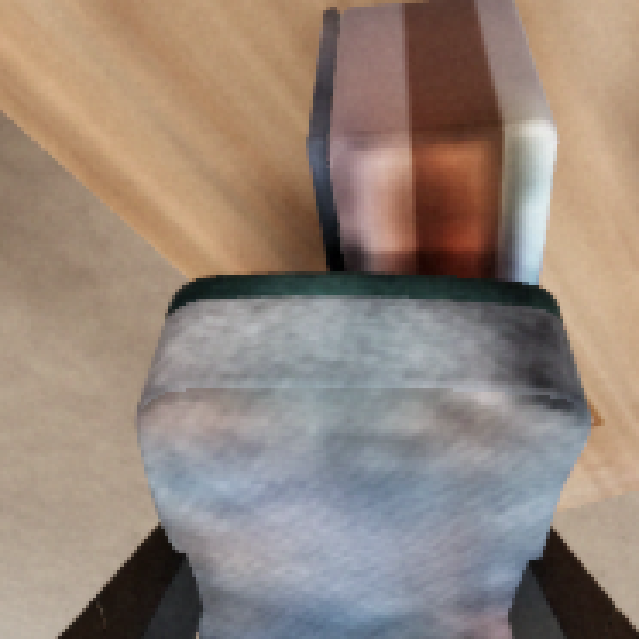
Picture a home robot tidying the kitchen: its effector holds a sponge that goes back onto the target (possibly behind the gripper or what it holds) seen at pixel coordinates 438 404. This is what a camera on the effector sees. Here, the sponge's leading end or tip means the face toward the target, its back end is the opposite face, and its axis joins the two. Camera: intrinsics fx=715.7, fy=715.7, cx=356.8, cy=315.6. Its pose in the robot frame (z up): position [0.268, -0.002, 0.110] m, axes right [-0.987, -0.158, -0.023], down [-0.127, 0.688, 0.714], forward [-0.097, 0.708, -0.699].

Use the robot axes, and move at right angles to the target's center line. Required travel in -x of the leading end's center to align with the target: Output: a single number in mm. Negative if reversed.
17
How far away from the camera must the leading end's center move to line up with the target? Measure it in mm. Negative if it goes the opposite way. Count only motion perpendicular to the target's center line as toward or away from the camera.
-2
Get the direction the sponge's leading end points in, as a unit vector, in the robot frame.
[0.00, 0.06, -1.00]
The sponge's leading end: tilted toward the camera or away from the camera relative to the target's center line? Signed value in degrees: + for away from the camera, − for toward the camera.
3
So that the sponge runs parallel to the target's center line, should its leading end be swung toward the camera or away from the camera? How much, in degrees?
toward, 3°
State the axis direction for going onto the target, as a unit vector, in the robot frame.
[0.00, 0.00, -1.00]
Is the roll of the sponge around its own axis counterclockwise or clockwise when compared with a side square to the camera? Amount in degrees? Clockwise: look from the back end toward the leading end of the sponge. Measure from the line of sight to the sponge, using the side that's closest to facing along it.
0°
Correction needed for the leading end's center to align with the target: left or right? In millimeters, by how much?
right, 18 mm
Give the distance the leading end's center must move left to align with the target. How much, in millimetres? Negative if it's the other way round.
-18
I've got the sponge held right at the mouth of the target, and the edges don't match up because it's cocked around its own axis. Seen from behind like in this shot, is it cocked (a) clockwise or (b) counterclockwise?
a
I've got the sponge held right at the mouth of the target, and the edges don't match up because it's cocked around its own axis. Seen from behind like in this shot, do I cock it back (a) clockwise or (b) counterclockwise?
b
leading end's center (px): (357,466)
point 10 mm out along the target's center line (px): (441,441)
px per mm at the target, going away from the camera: 2.7
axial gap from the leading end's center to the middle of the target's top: 15 mm
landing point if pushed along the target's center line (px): (359,411)
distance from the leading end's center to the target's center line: 18 mm
